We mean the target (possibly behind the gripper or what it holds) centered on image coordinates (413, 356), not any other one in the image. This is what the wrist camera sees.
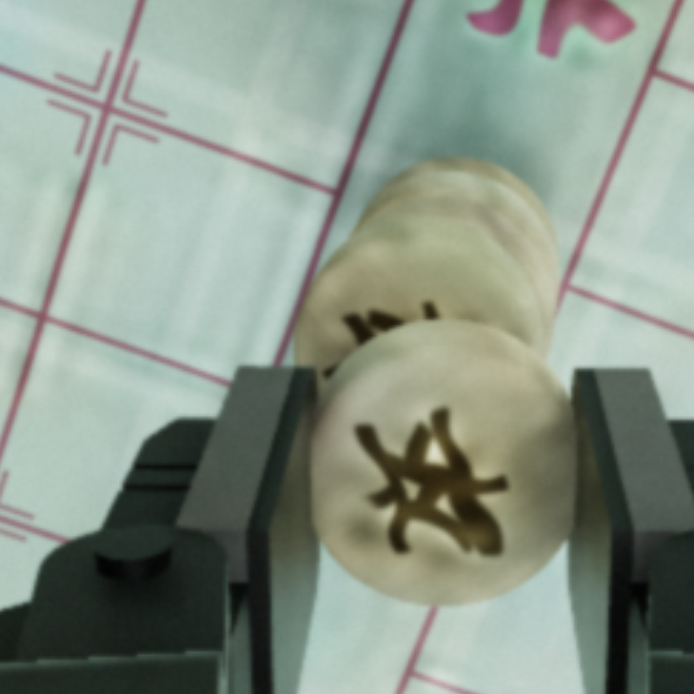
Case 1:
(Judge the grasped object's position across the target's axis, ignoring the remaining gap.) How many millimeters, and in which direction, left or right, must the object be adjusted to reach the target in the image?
5.2 mm, left

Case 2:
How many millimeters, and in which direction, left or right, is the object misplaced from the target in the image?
5.2 mm, right

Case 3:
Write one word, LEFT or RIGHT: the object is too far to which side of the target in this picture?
RIGHT

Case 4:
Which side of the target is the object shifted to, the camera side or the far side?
The far side, 2.0 mm.

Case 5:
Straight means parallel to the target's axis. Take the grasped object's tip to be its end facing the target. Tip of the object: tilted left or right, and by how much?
Left by 5°

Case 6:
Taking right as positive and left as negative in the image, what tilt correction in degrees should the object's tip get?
5°
